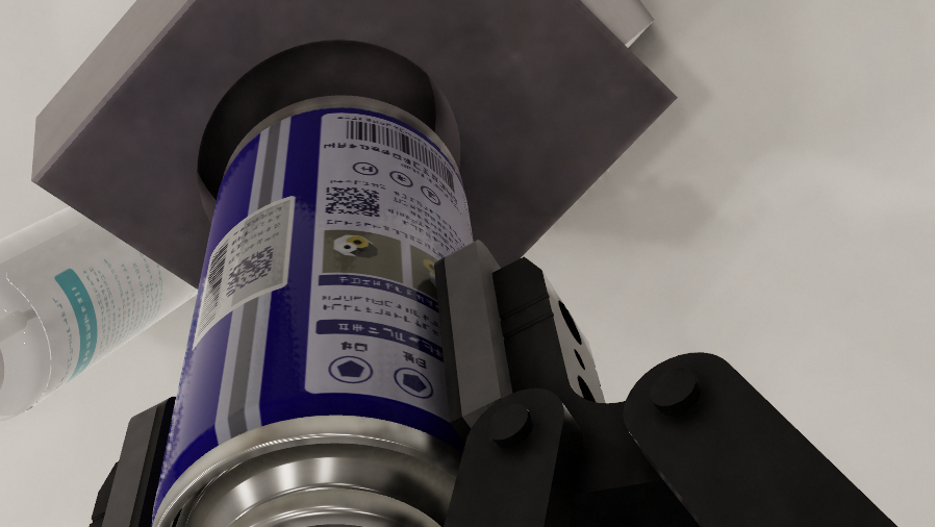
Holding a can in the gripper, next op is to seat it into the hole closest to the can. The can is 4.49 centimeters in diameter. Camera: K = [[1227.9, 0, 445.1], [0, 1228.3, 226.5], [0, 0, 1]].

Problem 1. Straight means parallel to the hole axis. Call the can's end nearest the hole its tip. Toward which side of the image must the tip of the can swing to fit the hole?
Left
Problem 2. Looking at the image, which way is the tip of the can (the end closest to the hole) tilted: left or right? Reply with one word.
right
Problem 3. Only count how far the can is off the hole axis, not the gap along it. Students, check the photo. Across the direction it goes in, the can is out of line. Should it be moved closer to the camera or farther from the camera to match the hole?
Closer
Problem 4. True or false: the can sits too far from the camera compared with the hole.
True
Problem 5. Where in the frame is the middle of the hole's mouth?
(332, 167)
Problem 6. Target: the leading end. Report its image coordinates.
(343, 205)
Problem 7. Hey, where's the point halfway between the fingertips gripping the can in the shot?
(338, 391)
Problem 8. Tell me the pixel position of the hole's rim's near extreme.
(283, 51)
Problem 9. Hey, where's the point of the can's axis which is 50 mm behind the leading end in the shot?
(338, 373)
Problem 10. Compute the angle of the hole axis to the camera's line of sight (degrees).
27°
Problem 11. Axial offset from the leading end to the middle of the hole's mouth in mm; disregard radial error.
7.6 mm
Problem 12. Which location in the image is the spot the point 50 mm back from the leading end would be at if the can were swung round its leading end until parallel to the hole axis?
(405, 353)
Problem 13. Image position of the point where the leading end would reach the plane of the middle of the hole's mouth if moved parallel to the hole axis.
(335, 187)
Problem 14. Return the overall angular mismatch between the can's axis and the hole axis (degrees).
12°
